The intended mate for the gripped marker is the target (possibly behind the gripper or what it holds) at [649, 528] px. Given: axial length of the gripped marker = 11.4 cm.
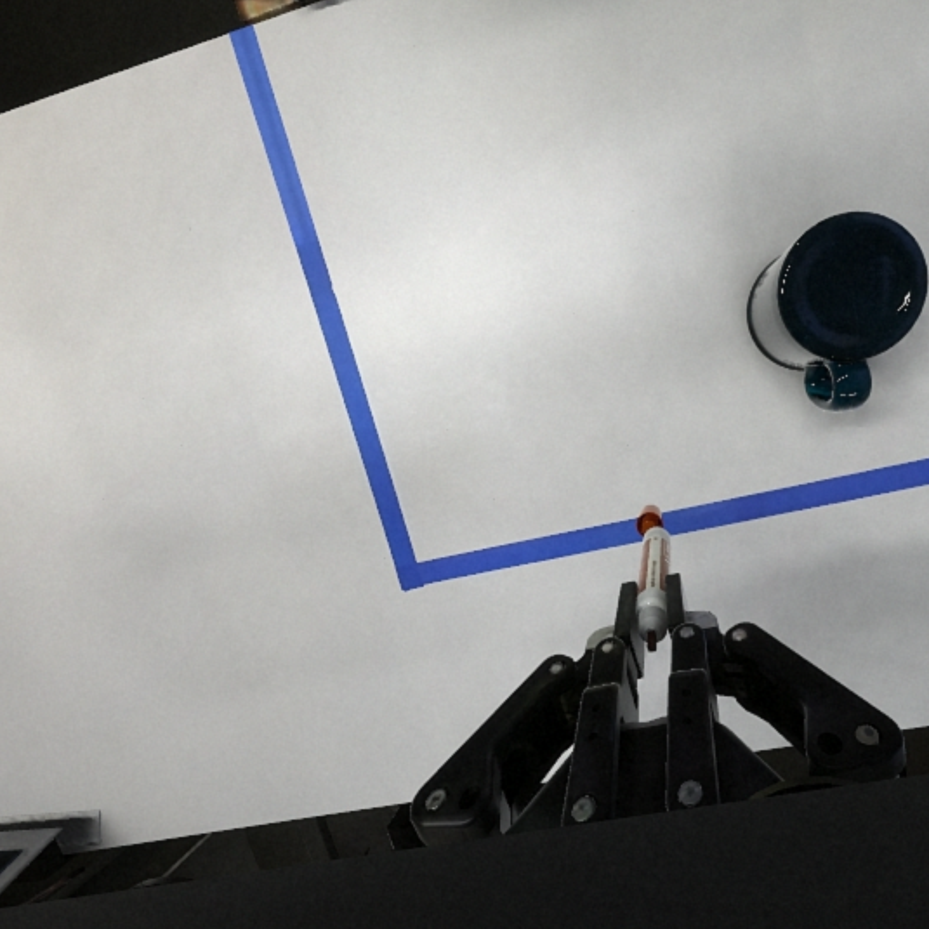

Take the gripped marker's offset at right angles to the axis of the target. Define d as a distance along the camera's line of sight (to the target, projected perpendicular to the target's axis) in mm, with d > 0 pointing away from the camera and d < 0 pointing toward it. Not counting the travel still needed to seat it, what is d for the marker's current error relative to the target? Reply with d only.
6.0
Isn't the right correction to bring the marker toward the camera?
Yes
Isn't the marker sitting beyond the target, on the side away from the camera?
Yes
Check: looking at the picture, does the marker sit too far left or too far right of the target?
Too far right
